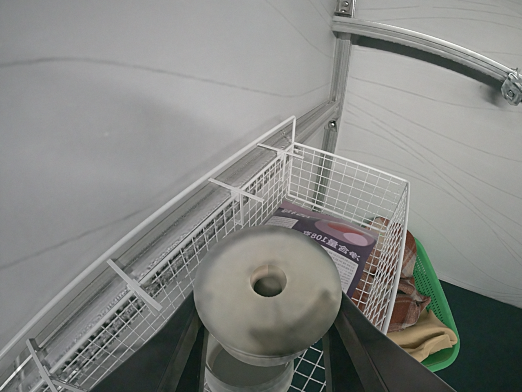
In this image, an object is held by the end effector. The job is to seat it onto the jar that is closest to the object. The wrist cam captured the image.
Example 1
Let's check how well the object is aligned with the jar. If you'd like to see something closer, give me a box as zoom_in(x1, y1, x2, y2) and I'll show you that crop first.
zoom_in(160, 172, 380, 392)
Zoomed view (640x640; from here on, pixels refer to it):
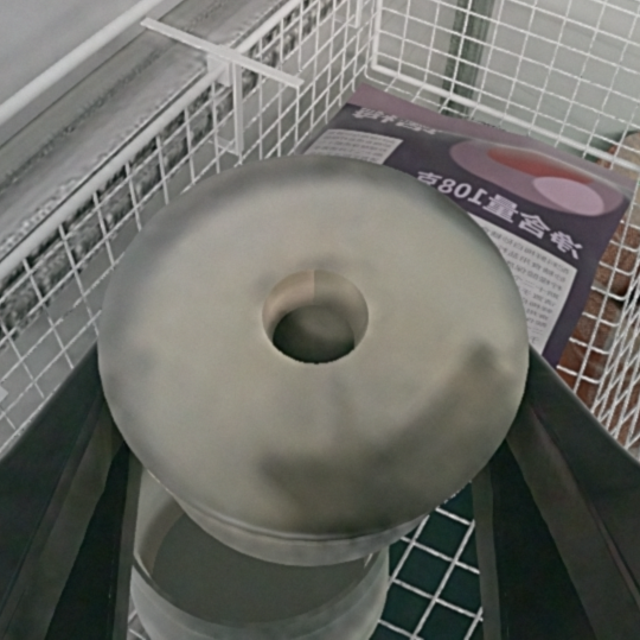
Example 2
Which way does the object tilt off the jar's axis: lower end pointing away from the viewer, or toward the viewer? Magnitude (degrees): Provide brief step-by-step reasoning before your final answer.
If it were straight, the object would be seen about 24° from end-on
It's seen about 18° from end-on
Its back end leans 24 - 18 = 6° toward the viewer, so its lower end points away from the viewer
Answer: Away, 6 degrees
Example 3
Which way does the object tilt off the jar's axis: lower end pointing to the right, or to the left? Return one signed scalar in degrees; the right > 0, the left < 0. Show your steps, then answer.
Lower end at [308, 411]
30 mm back along its center line: [313, 337]
If it were straight, that would be at [316, 313]
The difference has a component of 3.2 px to the left
At about 8.26 px/mm, that's 3.2 / 8.26 = 0.4 mm
Its back end leans asin(0.4 / 30) = 1° that way, so its lower end points to the right
Answer: 1
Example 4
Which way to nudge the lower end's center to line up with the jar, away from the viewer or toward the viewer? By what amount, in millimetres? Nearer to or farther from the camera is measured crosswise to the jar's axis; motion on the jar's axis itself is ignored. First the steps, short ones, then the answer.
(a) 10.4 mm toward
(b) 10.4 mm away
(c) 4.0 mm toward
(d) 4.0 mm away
Lower end at [308, 411], jar at [251, 496]
Gap along the axis ≈ 12.7 mm
Pushed straight on, it lands at [306, 440]
Its miss has a component of 55.8 px away from the viewer
Scale that way ≈ 5.37 px/mm
Offset = 55.8 / 5.37 = 10.4 mm
Answer: a
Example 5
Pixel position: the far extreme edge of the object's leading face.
[304, 275]
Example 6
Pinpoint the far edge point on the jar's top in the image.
[253, 375]
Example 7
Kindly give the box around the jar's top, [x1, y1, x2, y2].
[114, 377, 391, 628]
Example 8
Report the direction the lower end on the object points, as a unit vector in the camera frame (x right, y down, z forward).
[0.00, 0.71, 0.70]
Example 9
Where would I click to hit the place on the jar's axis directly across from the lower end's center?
[248, 472]
